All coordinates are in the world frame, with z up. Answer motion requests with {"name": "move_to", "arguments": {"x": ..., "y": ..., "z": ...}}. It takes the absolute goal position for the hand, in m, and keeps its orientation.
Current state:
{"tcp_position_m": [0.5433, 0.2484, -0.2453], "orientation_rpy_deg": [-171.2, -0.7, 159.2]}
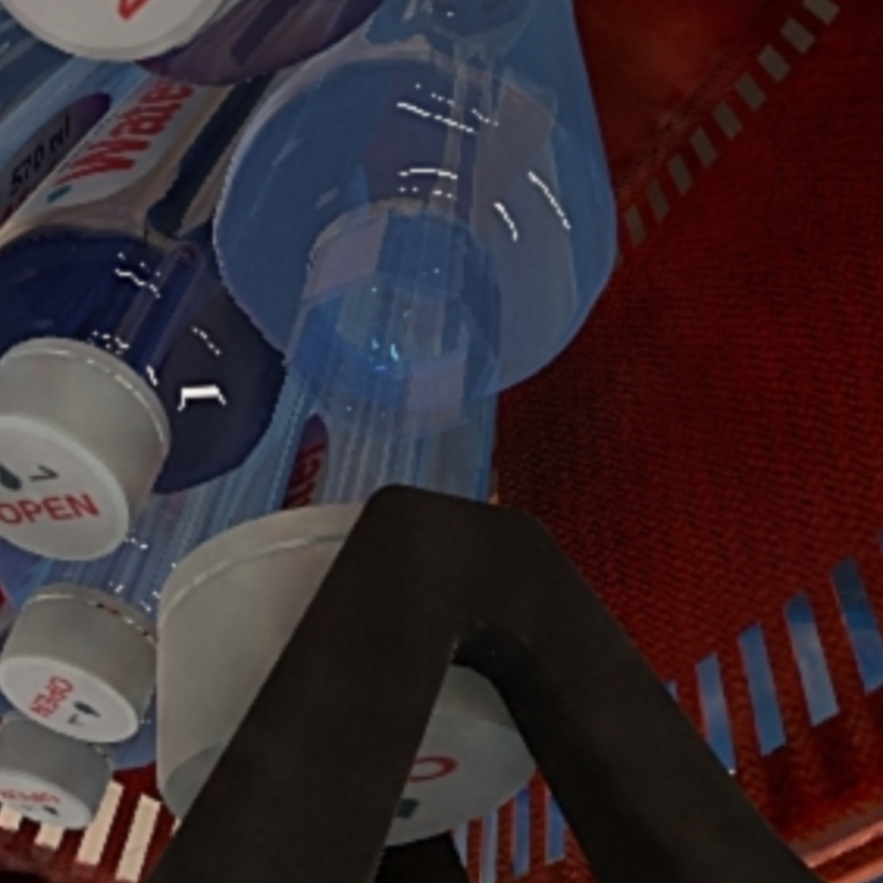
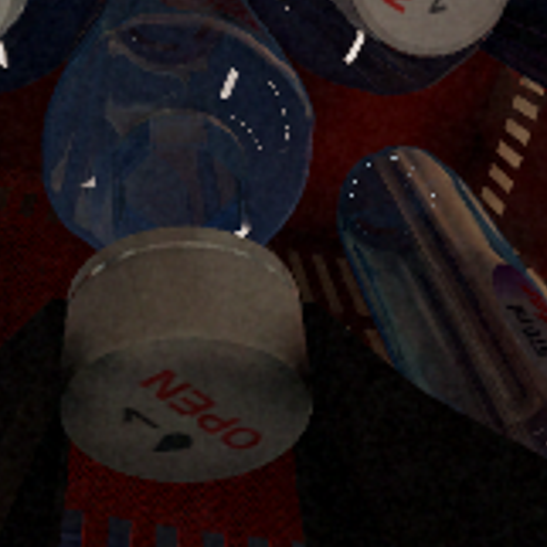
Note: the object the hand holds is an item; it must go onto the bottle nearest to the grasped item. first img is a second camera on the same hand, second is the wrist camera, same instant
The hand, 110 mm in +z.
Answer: {"name": "move_to", "arguments": {"x": 0.5433, "y": 0.2484, "z": -0.1353}}
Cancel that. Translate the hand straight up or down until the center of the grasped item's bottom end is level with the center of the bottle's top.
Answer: {"name": "move_to", "arguments": {"x": 0.5433, "y": 0.2484, "z": -0.2827}}
